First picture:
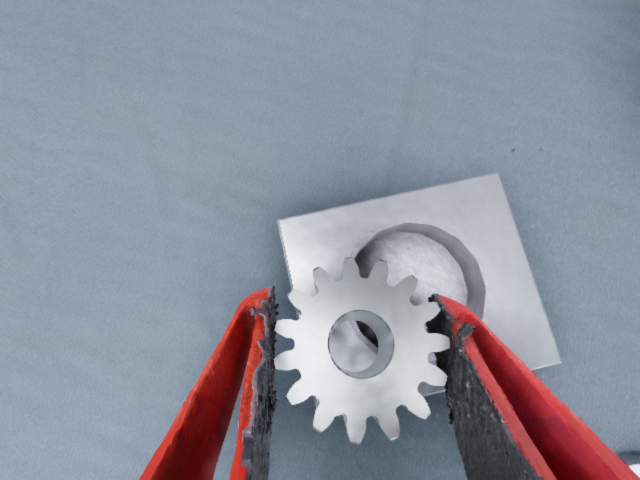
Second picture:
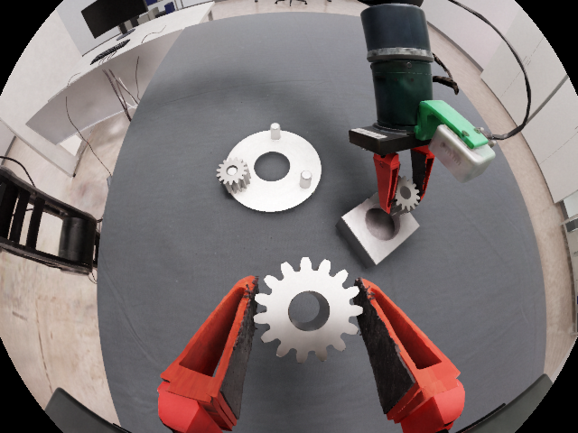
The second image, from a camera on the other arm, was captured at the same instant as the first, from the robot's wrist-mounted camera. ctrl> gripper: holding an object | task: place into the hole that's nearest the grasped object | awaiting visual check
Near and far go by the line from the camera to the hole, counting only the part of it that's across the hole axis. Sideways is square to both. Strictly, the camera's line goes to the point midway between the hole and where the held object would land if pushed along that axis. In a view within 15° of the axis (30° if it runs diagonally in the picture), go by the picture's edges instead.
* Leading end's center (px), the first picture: [353, 345]
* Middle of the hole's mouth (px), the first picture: [416, 290]
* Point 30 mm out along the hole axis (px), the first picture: [447, 284]
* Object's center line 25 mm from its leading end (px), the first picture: [360, 343]
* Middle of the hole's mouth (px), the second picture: [383, 221]
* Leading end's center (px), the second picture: [394, 199]
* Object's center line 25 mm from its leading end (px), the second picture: [405, 192]
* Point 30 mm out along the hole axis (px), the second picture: [394, 212]
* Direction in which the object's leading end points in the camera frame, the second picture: [-0.07, 0.25, 0.97]
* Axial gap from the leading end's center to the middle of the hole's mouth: 1.02 cm
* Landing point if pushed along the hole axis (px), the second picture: [391, 203]
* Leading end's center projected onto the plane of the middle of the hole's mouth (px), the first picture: [350, 342]
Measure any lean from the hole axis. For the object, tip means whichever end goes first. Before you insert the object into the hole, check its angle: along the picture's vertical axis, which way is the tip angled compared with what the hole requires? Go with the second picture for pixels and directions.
Up
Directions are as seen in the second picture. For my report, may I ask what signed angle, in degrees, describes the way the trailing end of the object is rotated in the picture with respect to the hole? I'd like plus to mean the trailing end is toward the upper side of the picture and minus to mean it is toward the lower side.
-7°
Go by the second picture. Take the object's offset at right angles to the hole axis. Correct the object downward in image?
Yes
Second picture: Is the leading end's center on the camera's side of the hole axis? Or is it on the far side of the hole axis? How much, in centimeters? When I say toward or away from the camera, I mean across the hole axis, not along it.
Far side, 2.66 cm
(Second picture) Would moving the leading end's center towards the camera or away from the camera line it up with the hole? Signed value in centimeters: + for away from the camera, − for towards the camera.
-2.66
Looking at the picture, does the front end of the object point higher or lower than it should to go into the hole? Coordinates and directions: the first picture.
lower
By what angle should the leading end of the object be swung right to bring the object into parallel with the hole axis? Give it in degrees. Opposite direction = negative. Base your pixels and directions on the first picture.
-1
